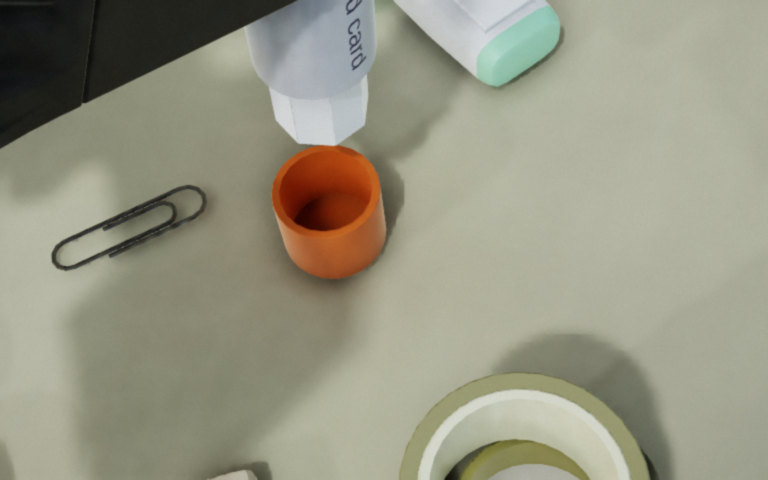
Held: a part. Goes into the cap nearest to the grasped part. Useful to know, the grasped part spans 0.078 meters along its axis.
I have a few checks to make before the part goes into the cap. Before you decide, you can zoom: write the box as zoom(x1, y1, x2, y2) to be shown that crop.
zoom(160, 0, 560, 400)
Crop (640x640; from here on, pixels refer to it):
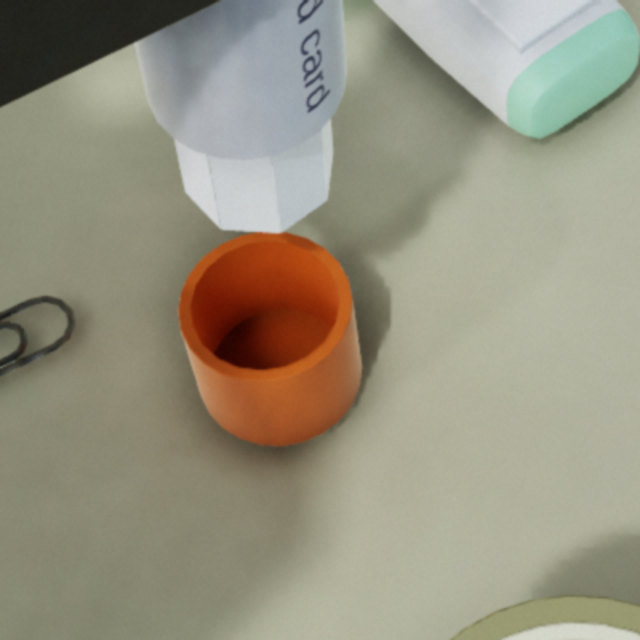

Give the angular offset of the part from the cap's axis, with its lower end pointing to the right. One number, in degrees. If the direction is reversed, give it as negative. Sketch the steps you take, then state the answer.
Lower end at [259, 171]
20 mm back along its center line: [242, 56]
If it were straight, that would be at [236, 55]
The difference has a component of 6.4 px to the right
At about 10.01 px/mm, that's 6.4 / 10.01 = 0.6 mm
Its top leans asin(0.6 / 20) = 2° that way, so its lower end points to the left
So: -2

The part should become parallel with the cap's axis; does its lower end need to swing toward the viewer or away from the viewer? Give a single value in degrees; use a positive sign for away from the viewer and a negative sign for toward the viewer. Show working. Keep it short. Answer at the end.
Lower end at [259, 171]
20 mm back along its center line: [242, 56]
If it were straight, that would be at [236, 55]
The difference has a component of 2.1 px toward the viewer
At about 7.86 px/mm, that's 2.1 / 7.86 = 0.3 mm
Its top leans asin(0.3 / 20) = 1° that way, so its lower end points away from the viewer
So: -1

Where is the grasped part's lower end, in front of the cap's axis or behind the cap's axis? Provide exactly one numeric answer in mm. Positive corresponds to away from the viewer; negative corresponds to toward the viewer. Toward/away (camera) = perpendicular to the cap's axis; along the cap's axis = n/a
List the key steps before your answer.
Lower end at [259, 171], cap at [264, 304]
Gap along the axis ≈ 25.4 mm
Pushed straight in, it lands at [283, 291]
Its miss has a component of 8.9 px away from the viewer
Scale that way ≈ 6.95 px/mm
Offset = 8.9 / 6.95 = 1.3 mm
So: 1.3
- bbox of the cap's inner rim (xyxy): [190, 241, 339, 369]
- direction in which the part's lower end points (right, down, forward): [0.03, 0.47, 0.88]
